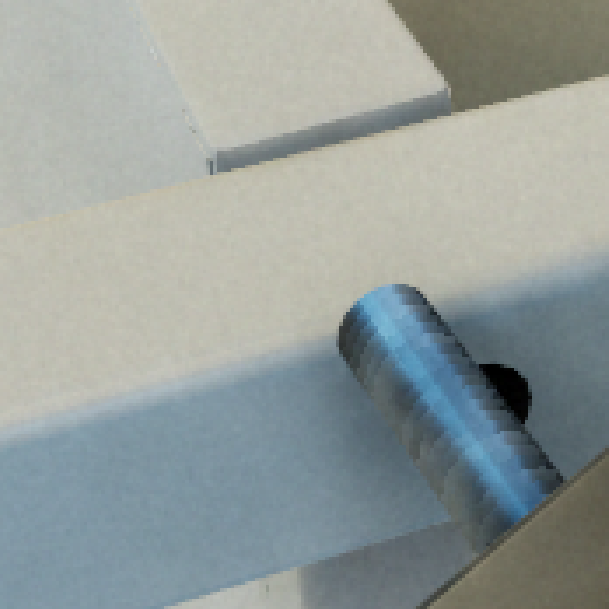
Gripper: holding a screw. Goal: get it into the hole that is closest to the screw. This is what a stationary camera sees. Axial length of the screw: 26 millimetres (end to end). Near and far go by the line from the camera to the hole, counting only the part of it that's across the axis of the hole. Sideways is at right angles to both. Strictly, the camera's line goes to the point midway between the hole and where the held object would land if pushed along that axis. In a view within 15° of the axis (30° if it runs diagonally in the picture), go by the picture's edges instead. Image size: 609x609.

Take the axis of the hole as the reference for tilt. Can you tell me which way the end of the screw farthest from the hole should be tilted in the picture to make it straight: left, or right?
Left
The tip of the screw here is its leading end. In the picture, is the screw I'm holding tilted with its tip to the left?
Yes
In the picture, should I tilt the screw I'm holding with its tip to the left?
No
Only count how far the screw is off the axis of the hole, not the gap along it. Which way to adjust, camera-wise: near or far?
Far.
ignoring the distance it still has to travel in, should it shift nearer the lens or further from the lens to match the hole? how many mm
further from the lens, 9.9 mm
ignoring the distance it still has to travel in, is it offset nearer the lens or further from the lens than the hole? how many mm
nearer the lens, 9.9 mm
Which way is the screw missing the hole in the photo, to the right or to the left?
It's missing it to the left.
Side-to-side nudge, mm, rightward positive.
1.6 mm
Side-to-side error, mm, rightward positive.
-1.6 mm
